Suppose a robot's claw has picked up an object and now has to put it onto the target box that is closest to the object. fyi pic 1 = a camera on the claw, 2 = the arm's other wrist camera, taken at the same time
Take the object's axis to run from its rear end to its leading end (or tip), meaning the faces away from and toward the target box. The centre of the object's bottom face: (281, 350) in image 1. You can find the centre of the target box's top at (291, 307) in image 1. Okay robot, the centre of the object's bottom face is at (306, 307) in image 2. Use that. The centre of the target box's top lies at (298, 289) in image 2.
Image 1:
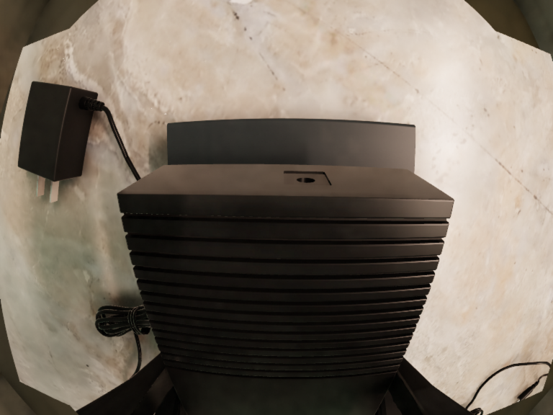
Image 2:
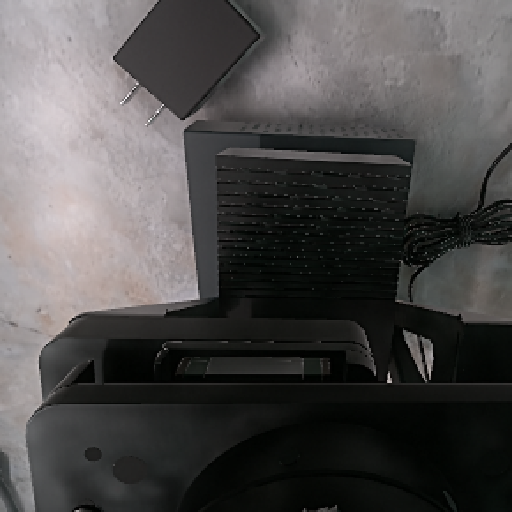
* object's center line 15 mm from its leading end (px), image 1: (280, 381)
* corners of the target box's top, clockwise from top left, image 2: (181, 130), (417, 140), (379, 400), (208, 402)
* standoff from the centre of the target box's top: 22 mm
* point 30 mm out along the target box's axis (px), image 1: (293, 351)
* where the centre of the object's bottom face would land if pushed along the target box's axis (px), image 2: (306, 279)
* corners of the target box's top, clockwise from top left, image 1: (165, 122), (416, 123), (370, 408), (203, 409)
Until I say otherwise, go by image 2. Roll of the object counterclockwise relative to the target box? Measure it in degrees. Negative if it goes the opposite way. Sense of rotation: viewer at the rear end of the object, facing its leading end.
-1
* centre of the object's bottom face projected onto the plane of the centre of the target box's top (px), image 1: (281, 318)
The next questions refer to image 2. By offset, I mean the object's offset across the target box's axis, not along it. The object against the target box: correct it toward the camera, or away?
away
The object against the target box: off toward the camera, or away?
toward the camera
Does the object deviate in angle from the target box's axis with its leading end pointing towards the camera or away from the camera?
away
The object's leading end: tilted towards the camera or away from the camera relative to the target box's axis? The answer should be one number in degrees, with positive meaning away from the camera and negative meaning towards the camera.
9
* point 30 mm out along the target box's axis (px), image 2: (296, 329)
